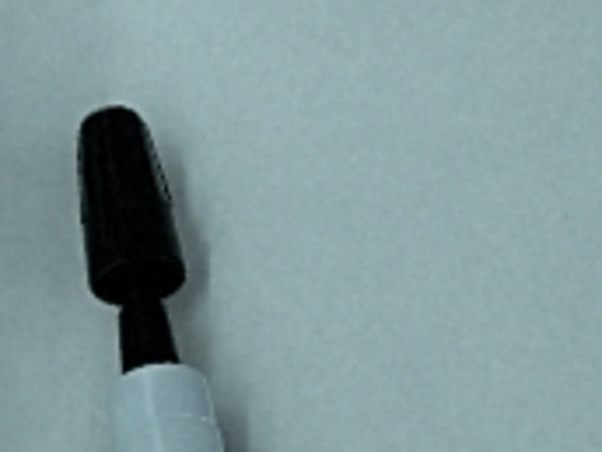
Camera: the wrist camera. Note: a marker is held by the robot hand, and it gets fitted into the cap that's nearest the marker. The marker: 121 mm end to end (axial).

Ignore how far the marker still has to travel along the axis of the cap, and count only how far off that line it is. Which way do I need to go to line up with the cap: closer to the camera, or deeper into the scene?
Deeper into the scene.
